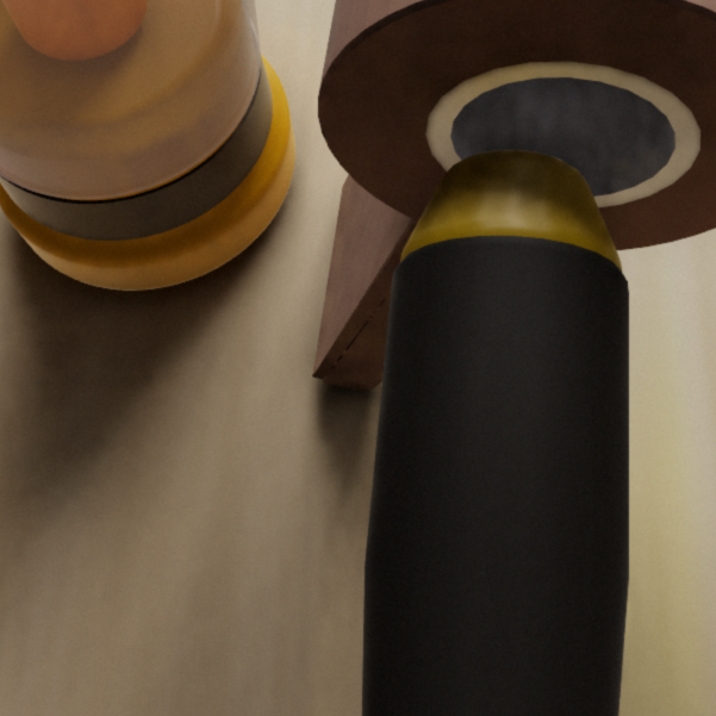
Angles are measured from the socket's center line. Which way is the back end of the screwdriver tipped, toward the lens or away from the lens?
Away from the lens

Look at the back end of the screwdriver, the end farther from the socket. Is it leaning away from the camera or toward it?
Away

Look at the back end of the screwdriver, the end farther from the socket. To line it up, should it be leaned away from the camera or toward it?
Toward it

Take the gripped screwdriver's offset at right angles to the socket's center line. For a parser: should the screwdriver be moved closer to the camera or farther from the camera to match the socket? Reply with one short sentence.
It should be moved farther from the camera.

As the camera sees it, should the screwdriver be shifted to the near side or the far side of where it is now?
the far side

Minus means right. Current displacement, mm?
4.8 mm

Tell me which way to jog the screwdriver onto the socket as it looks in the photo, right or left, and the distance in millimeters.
Right, 4.8 millimeters
